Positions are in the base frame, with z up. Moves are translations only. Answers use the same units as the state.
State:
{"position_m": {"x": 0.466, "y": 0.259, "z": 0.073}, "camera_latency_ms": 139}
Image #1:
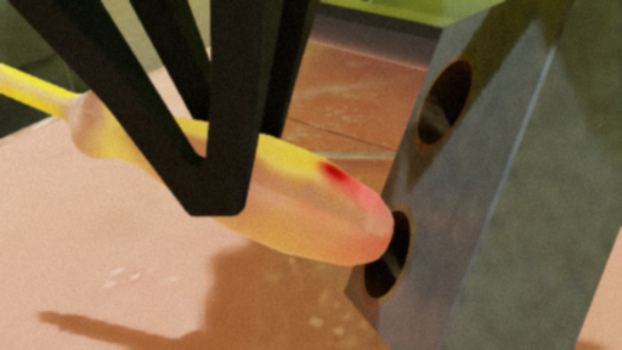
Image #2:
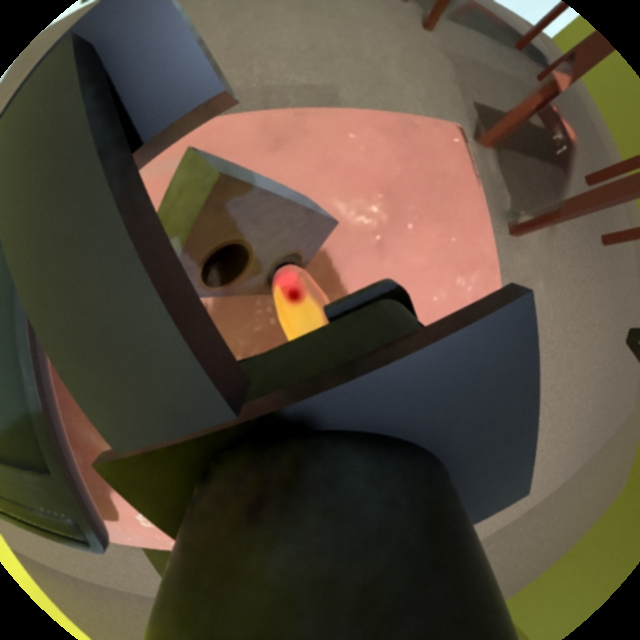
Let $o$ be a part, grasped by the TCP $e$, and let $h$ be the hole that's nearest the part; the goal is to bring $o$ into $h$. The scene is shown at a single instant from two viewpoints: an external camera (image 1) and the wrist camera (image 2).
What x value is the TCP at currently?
0.466
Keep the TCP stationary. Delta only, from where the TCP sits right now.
{"x": 0.000, "y": 0.000, "z": 0.000}
